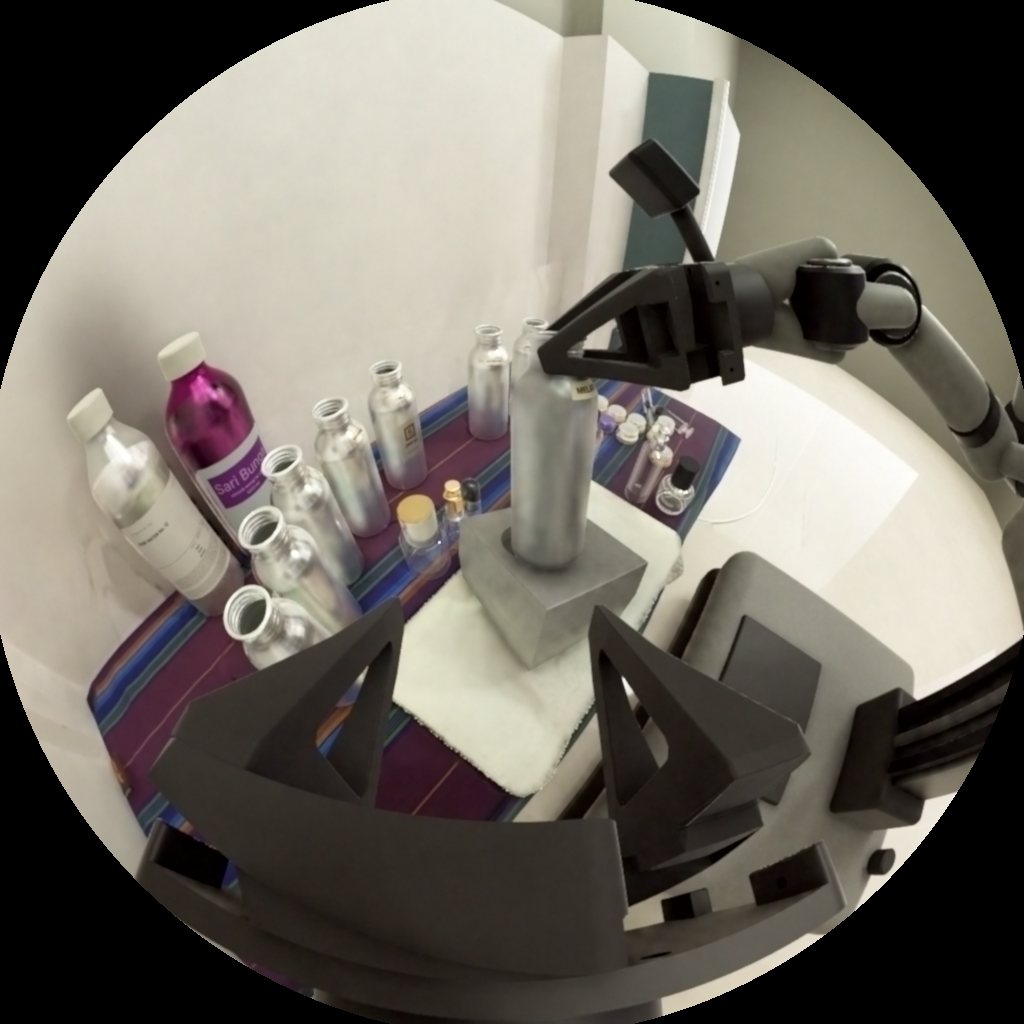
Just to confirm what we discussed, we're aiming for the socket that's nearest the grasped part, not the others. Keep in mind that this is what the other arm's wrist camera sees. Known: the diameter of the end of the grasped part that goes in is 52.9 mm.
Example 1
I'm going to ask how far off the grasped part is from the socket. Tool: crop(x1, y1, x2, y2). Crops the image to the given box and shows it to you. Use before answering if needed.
crop(390, 340, 740, 690)
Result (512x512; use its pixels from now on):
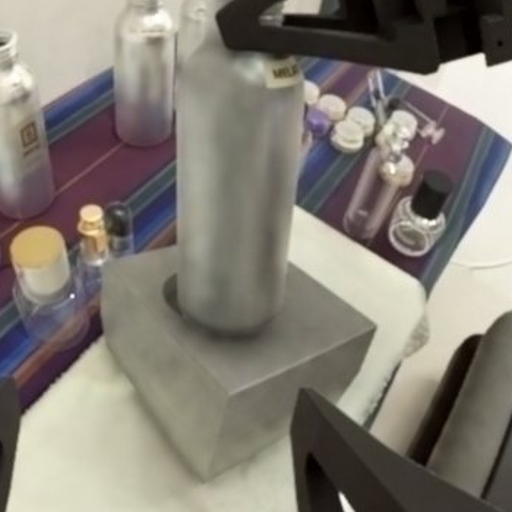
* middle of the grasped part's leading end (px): (229, 302)
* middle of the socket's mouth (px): (212, 294)
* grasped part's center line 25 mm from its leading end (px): (232, 261)
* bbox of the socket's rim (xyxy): [162, 267, 262, 326]
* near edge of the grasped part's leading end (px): (224, 336)
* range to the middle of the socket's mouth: 28.2 cm
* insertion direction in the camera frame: [-0.11, 0.86, 0.50]
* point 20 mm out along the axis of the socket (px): (218, 263)
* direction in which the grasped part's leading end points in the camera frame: [0.00, 0.84, 0.55]
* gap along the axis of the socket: 4 mm
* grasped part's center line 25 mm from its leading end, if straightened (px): (238, 260)
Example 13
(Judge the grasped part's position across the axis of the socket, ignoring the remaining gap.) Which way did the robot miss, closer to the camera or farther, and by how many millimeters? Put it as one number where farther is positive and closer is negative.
-10 mm
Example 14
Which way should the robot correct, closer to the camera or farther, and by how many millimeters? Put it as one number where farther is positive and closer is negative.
+10 mm
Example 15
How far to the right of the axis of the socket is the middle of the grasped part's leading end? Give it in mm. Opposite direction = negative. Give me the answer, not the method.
9
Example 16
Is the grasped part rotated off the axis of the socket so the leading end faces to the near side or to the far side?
far side
